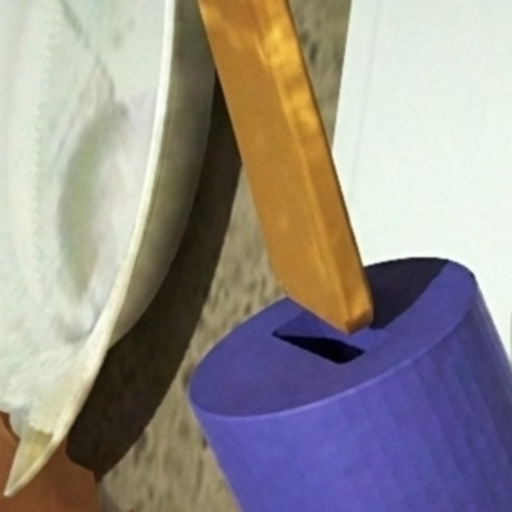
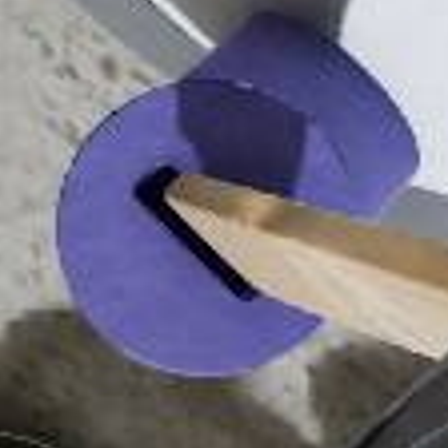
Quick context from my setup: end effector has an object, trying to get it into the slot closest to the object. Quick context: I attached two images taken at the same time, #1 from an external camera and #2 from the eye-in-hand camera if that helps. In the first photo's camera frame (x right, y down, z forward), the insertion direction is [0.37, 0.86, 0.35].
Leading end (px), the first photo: (328, 309)
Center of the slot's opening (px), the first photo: (329, 334)
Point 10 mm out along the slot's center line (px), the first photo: (306, 280)
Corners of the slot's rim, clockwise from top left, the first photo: (267, 333), (317, 304), (394, 334), (343, 366)
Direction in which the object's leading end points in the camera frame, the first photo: [0.23, 0.84, 0.49]
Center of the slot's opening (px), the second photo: (208, 227)
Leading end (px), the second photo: (220, 230)
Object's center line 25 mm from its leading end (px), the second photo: (255, 243)
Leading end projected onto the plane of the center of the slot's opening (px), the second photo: (219, 231)
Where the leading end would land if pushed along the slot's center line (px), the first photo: (339, 333)

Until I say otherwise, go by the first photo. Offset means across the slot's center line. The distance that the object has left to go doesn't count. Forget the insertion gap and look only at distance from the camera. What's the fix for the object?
Move it away from the camera.

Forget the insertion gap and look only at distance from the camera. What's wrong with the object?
Too close to the camera.

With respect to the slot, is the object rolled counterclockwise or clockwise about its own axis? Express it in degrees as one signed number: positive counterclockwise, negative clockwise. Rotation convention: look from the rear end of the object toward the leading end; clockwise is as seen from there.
0

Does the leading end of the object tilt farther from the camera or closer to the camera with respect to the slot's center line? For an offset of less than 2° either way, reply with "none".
Farther

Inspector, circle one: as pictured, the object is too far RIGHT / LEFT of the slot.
Right

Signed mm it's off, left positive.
-1.4 mm

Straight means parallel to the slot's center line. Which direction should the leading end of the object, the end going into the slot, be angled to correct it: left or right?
right
